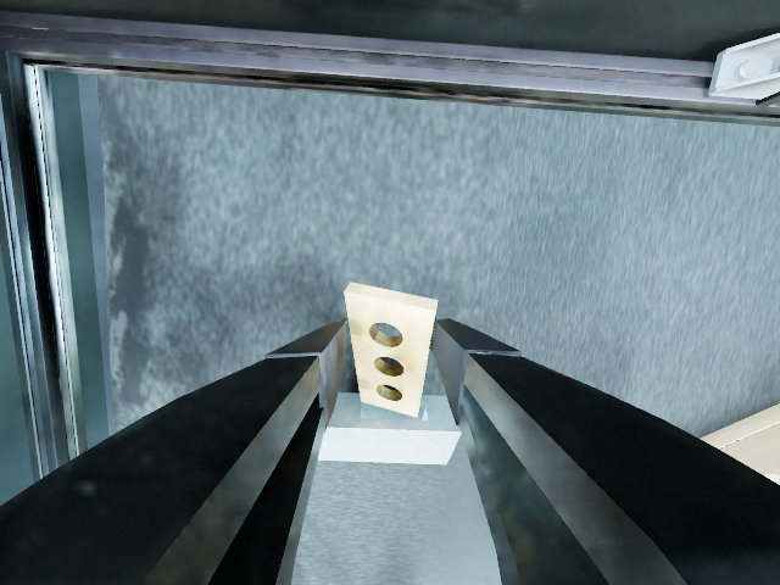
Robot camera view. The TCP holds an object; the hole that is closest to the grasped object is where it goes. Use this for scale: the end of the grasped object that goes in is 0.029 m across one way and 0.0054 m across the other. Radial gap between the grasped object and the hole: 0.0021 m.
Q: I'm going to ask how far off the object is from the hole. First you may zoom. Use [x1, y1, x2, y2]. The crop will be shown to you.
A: [310, 280, 500, 470]
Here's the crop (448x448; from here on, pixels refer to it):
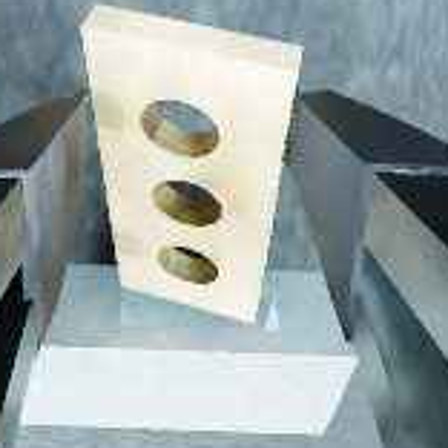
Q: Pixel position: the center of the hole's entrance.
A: [198, 304]
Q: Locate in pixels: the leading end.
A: [189, 293]
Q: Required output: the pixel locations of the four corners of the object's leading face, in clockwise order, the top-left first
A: [129, 263], [259, 299], [253, 324], [120, 286]
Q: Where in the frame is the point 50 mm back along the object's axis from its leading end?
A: [190, 135]
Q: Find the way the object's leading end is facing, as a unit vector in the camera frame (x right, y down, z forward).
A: [0.00, 0.76, 0.65]
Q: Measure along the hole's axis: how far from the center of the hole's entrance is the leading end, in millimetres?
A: 5.1 mm
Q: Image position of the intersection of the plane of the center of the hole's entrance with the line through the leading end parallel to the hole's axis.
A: [189, 304]
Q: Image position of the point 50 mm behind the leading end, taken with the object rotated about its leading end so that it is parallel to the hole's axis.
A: [191, 144]
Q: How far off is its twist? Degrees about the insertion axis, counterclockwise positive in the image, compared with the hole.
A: -14
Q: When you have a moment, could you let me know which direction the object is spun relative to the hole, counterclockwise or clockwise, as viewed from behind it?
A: Clockwise
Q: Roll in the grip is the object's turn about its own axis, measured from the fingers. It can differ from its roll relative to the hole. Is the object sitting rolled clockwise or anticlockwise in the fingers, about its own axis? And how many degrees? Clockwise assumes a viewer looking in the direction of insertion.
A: Clockwise, 16°
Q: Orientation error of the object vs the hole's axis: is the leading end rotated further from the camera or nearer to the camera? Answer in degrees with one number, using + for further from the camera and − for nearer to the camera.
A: -2
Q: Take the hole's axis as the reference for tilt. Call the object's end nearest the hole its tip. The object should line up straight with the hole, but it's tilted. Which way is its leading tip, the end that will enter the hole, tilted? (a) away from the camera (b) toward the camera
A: b
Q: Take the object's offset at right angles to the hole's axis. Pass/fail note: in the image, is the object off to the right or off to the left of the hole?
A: Off to the left
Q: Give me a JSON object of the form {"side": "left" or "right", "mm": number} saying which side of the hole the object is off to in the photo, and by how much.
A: {"side": "left", "mm": 2.0}
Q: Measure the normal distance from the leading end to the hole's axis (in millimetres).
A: 2.0 mm
